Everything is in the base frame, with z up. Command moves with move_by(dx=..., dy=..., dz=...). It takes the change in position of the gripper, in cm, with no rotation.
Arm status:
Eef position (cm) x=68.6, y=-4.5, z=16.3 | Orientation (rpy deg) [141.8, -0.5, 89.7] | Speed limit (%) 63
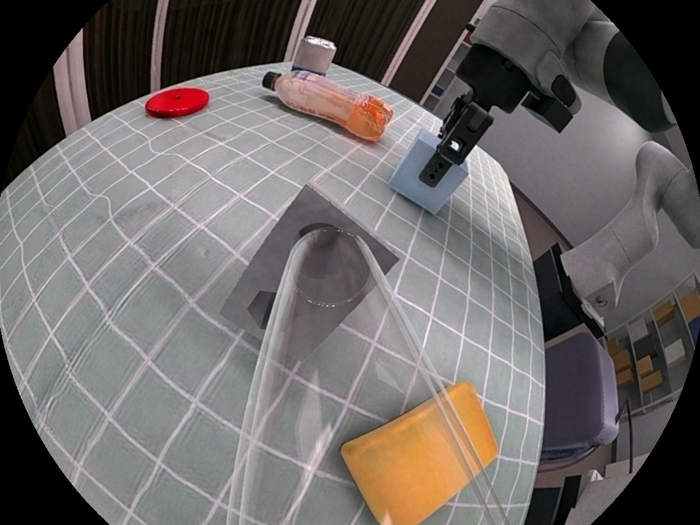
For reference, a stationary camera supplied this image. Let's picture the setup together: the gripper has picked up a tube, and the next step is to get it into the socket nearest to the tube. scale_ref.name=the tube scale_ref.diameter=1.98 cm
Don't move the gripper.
move_by(dx=0.0, dy=0.0, dz=0.0)
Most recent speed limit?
63%
